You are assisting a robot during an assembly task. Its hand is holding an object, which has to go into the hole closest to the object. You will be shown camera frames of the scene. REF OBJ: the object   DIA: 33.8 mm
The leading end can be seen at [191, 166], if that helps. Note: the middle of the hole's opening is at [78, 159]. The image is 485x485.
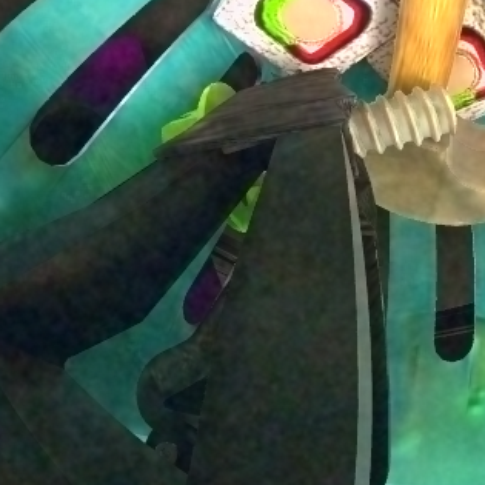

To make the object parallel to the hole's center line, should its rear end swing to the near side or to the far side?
near side
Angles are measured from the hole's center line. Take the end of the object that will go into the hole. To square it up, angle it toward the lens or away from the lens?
Away from the lens
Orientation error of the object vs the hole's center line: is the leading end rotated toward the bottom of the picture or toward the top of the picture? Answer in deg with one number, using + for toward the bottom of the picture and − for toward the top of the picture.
+5
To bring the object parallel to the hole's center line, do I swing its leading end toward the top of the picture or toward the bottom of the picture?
up
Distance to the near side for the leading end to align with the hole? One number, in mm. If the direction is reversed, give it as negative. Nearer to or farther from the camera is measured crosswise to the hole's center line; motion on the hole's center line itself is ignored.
+0.3
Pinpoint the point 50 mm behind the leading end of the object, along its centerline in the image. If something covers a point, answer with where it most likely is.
[409, 118]
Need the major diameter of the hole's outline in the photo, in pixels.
112 px
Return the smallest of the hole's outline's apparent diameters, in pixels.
90 px
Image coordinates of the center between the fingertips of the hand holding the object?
[330, 100]
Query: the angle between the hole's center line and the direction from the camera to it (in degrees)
36 degrees
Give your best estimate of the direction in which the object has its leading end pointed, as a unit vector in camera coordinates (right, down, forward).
[-0.89, 0.19, 0.41]
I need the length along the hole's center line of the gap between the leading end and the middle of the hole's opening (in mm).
43.5 mm
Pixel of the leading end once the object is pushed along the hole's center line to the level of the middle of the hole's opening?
[82, 179]
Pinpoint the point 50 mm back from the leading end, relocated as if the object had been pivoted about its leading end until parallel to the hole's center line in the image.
[414, 139]
